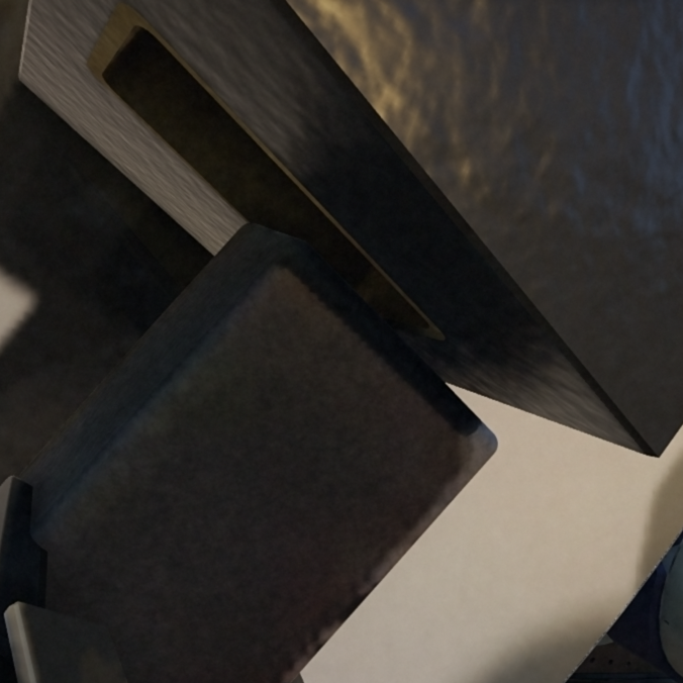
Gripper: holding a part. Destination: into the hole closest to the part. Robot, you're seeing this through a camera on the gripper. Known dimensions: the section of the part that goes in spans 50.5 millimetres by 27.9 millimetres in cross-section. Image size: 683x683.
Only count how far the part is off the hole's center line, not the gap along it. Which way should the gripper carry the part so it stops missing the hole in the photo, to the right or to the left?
It should carry it to the left.

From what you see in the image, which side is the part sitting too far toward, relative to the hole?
The right

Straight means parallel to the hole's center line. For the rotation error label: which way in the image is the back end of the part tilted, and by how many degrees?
Left, 3°

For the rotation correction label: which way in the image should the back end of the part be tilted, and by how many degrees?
Right, 3°

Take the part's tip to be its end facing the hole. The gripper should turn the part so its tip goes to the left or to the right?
So the tip goes to the left.

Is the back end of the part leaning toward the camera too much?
No

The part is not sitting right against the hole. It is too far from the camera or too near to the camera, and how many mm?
Too far from the camera, by 9 mm.

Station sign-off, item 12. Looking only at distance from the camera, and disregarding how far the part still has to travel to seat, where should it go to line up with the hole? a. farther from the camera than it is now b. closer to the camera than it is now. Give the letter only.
b
